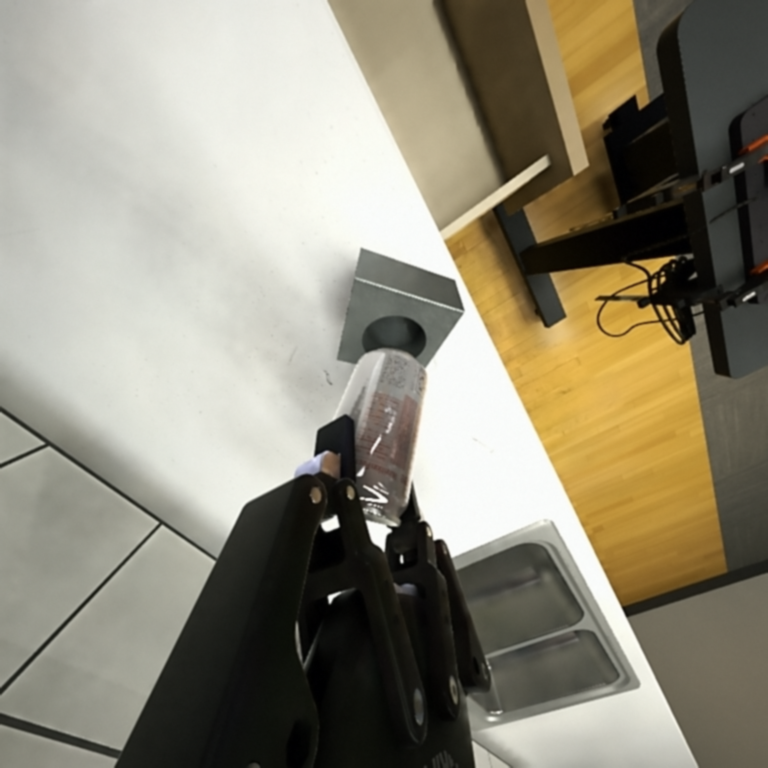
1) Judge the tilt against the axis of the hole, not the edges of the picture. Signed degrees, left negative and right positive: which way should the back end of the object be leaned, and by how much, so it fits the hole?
+13°
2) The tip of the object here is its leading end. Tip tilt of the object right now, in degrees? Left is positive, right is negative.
-13°
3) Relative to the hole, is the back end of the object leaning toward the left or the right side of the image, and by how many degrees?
Toward the left side, 13 degrees
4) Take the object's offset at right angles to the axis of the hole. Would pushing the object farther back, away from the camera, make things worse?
No
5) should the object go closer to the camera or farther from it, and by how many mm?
farther from the camera, 5 mm
